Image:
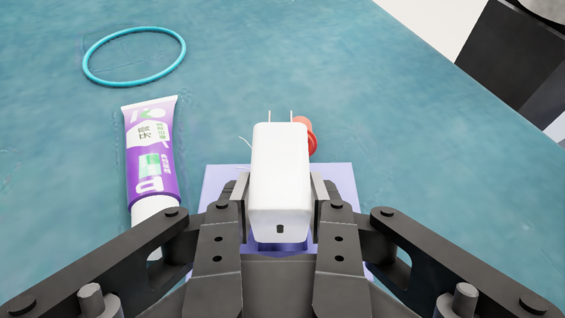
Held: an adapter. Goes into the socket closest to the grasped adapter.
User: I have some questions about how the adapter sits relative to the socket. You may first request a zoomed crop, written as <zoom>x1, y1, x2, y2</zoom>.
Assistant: <zoom>190, 110, 380, 300</zoom>
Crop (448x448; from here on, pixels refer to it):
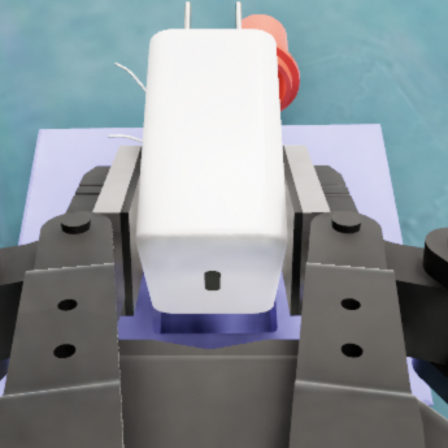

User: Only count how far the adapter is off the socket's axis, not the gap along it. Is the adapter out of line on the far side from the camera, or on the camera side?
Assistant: On the far side from the camera, 2.7 mm.

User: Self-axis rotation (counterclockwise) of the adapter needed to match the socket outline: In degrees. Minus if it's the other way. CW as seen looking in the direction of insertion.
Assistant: 1

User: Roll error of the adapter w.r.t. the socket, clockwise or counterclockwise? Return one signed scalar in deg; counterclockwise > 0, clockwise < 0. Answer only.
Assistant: -1

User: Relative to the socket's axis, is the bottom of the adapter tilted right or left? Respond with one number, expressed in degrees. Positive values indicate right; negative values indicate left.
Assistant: -1

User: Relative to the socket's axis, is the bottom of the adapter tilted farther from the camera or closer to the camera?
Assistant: Farther

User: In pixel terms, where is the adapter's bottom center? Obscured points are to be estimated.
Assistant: (213, 220)

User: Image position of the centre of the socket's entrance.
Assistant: (214, 237)

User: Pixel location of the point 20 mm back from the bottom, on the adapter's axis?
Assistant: (213, 186)

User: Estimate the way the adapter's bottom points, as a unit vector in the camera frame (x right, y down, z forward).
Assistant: [0.00, 0.55, 0.84]

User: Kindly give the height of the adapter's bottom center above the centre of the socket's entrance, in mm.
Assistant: 4.5

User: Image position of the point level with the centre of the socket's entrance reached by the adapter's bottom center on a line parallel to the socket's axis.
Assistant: (213, 228)

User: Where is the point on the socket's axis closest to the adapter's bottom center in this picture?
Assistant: (213, 229)
